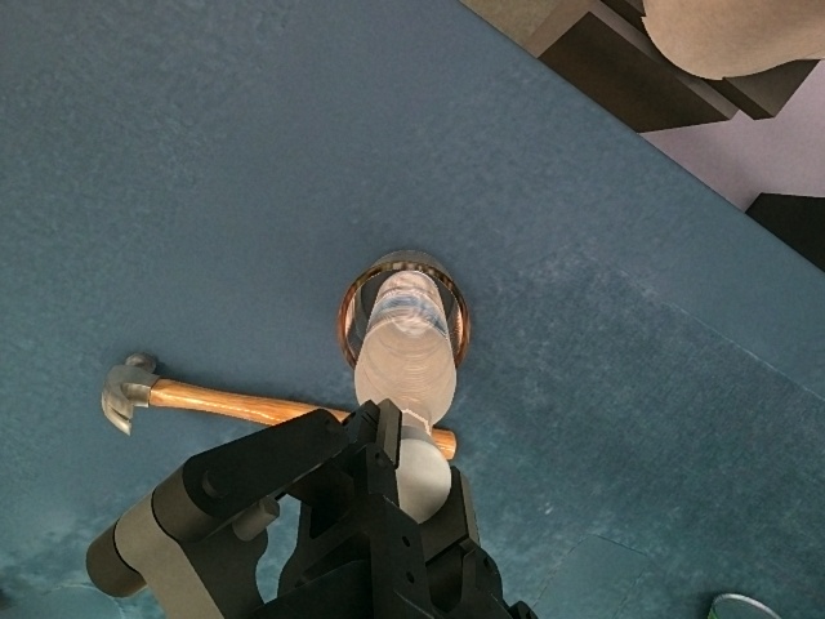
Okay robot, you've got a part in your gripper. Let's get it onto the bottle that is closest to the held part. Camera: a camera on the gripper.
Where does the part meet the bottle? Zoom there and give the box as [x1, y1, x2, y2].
[300, 360, 500, 560]
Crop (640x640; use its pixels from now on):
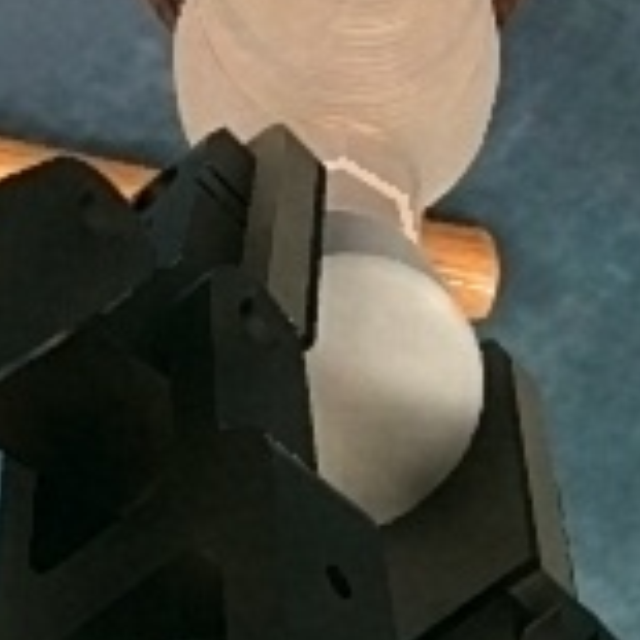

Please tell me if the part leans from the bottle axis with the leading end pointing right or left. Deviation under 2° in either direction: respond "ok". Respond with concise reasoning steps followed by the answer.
Leading end at (319, 343)
10 mm back along its center line: (334, 383)
If it were straight, that would be at (315, 395)
The difference has a component of 18.1 px right
At about 9.58 px/mm, that's 18.1 / 9.58 = 1.9 mm
Its back end leans asin(1.9 / 10) = 11° that way, so its leading end points left
=> left

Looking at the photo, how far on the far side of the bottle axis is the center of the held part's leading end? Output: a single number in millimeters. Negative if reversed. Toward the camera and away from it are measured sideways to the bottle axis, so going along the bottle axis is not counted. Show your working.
Leading end at (319, 343), bottle at (327, 244)
Gap along the axis ≈ 34.5 mm
Pushed straight on, it lands at (328, 198)
Its miss has a component of 46.1 px to the near side
Scale that way ≈ 6.99 px/mm
Offset = 46.1 / 6.99 = 6.6 mm
=> -6.6

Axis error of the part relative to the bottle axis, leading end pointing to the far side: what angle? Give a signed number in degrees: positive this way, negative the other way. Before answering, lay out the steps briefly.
Leading end at (319, 343)
10 mm back along its center line: (334, 383)
If it were straight, that would be at (315, 395)
The difference has a component of 11.8 px to the near side
At about 8.45 px/mm, that's 11.8 / 8.45 = 1.4 mm
Its back end leans asin(1.4 / 10) = 8° that way, so its leading end points to the far side
=> 8

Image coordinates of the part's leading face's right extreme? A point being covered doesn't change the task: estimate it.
(453, 340)

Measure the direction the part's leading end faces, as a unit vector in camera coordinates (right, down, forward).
[-0.19, -0.13, 0.97]

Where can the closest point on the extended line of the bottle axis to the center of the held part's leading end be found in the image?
(318, 396)
